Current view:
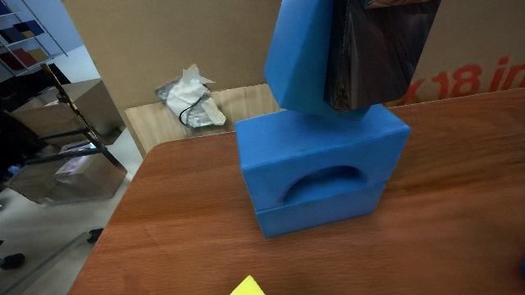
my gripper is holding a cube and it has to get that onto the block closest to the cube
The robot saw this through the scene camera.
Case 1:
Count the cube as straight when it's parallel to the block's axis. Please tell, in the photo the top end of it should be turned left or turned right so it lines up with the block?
left

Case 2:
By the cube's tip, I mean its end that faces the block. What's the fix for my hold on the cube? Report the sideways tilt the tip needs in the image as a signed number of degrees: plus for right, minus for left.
23.1°

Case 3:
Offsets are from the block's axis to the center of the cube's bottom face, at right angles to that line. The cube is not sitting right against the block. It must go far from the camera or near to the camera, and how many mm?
Near to the camera, by 2.7 mm.

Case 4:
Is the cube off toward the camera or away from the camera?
away from the camera

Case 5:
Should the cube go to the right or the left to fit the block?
It should go to the right.

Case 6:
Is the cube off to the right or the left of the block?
It's off to the left.

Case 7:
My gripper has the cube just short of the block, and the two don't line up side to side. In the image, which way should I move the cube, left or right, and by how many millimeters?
Right, 1.7 mm

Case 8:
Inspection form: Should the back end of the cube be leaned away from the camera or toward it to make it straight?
The back end should be leaned 10.5° toward the camera.

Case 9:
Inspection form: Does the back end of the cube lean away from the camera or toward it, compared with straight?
The back end leans 10.5° away from the camera.
